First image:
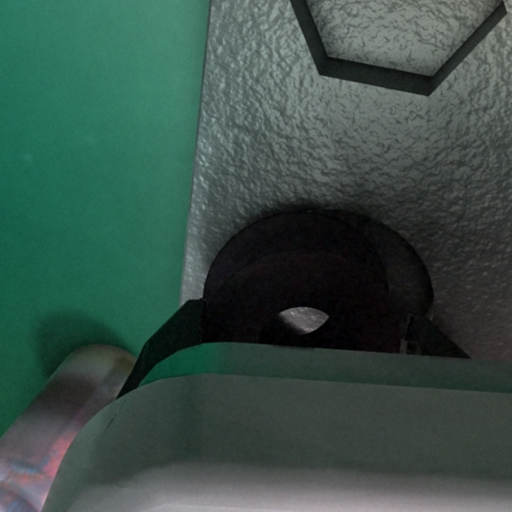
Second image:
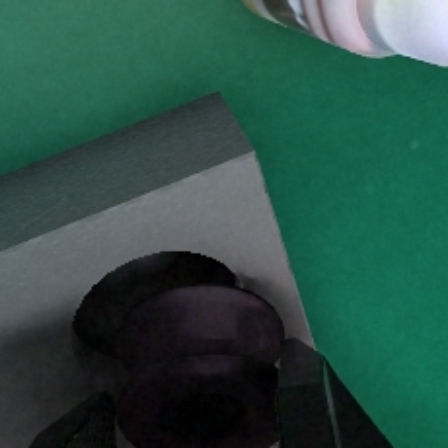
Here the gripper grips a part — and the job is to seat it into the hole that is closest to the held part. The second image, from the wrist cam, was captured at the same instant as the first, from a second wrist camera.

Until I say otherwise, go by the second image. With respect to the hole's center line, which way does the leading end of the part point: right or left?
right

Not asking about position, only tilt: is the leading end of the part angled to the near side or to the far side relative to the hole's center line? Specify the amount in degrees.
near side, 7°
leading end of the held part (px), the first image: [295, 299]
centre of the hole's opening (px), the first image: [333, 300]
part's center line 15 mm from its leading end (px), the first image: [302, 342]
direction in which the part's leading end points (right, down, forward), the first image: [-0.08, -0.39, 0.92]
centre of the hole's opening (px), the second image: [162, 326]
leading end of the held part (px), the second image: [200, 338]
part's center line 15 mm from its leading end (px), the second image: [204, 409]
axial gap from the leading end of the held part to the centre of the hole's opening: 5 mm
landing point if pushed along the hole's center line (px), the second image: [194, 320]
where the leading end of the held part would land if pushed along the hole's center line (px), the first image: [300, 284]
